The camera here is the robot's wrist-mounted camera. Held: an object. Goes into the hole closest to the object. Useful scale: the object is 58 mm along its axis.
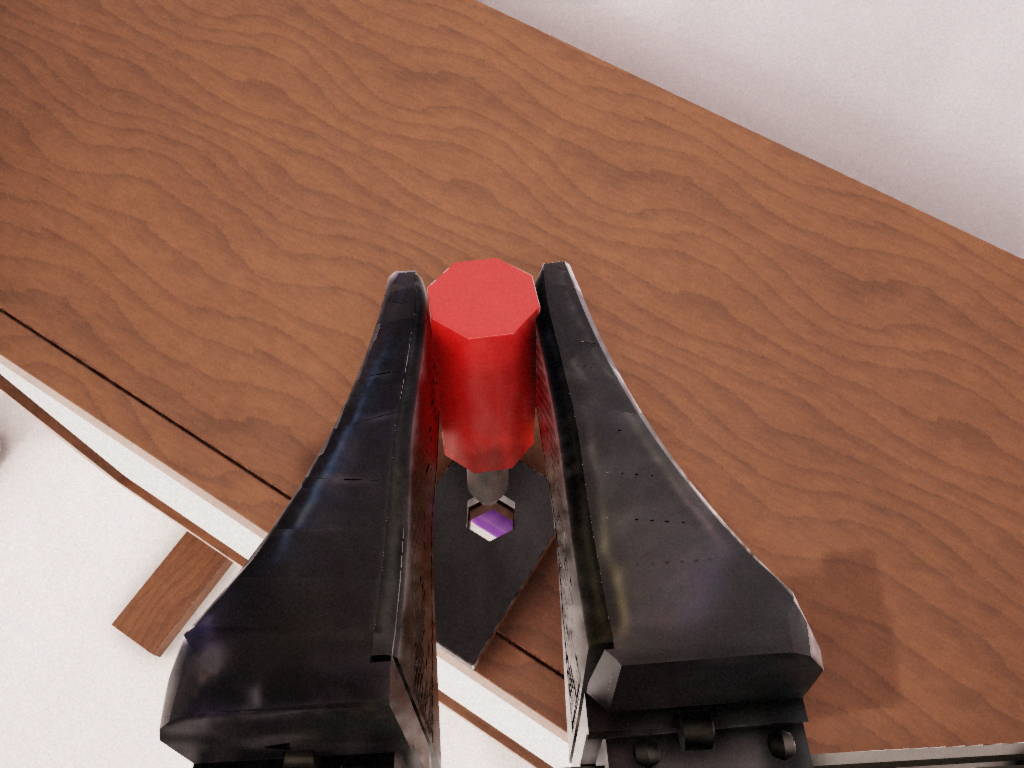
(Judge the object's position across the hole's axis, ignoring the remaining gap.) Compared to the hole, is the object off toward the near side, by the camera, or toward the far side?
Toward the far side, 3.1 mm.

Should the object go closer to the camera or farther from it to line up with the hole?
Closer

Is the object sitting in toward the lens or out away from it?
out

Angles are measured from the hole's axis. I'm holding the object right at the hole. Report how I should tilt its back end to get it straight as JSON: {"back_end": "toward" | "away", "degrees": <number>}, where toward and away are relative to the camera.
{"back_end": "toward", "degrees": 13}

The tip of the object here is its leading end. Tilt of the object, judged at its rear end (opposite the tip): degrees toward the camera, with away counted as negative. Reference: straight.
-13°

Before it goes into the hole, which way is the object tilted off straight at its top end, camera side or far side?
Far side
